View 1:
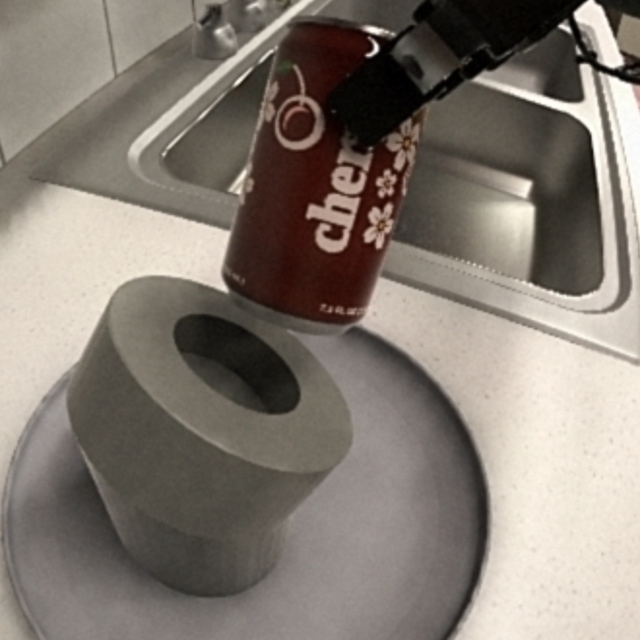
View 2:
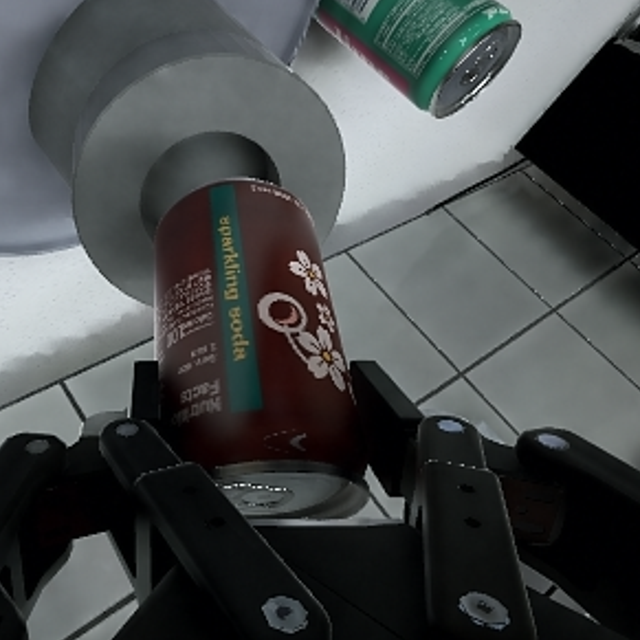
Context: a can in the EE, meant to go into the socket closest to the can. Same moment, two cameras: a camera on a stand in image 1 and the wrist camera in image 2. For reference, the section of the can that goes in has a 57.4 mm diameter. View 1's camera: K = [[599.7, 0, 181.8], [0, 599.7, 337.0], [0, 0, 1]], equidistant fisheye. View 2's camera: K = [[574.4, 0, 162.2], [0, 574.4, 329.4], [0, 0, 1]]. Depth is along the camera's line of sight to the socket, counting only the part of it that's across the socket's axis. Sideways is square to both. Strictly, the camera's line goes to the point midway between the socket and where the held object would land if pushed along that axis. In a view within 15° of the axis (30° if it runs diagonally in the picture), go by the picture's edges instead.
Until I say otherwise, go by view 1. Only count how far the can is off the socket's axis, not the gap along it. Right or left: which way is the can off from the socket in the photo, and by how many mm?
Right, 4.8 mm
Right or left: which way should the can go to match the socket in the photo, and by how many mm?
Left, 4.8 mm
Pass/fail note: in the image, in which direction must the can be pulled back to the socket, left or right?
Left
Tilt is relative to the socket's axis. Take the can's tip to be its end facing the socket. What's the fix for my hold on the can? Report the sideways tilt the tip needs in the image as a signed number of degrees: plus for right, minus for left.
-17.2°
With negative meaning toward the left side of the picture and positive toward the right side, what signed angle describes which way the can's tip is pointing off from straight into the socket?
+17.2°
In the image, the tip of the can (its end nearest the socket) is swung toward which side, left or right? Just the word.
right
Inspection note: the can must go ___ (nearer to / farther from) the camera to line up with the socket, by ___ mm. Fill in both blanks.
Farther from, 1.8 mm
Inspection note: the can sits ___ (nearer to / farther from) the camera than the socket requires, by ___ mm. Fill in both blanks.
Nearer to, 1.8 mm
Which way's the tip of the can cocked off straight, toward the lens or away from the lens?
Toward
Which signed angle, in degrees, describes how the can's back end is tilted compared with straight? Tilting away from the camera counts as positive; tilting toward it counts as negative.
+5.1°
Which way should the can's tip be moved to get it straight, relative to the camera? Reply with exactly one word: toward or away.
away
